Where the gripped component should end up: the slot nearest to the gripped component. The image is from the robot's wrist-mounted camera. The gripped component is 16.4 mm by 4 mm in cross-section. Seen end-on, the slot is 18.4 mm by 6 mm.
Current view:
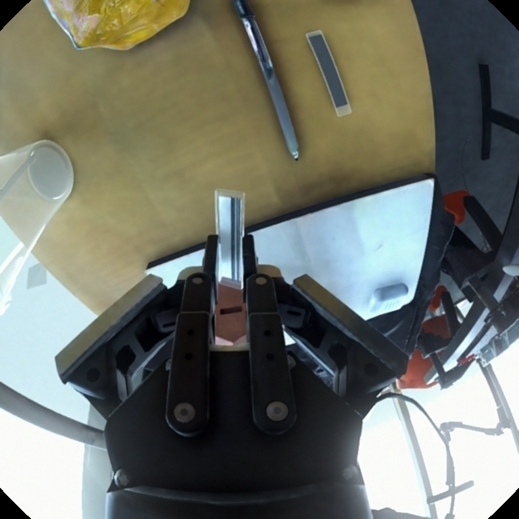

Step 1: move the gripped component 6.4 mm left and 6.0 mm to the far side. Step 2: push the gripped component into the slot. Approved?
Not yet. Tilt the gripped component's rear end 12° left, pivoting on its leading end. Turn it 24° counterclockwise, as seen from its rear end. Then make that move, and guide it straight in.

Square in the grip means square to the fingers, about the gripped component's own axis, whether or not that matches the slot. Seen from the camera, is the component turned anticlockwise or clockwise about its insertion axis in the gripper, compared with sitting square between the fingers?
Clockwise

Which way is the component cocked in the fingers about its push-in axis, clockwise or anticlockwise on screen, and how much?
clockwise, 23°
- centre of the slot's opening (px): (230,310)
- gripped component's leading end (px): (231,285)
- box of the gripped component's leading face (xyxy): [218, 280, 243, 290]
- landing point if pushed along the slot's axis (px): (240,313)
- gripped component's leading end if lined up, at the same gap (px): (220,282)
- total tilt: 12°
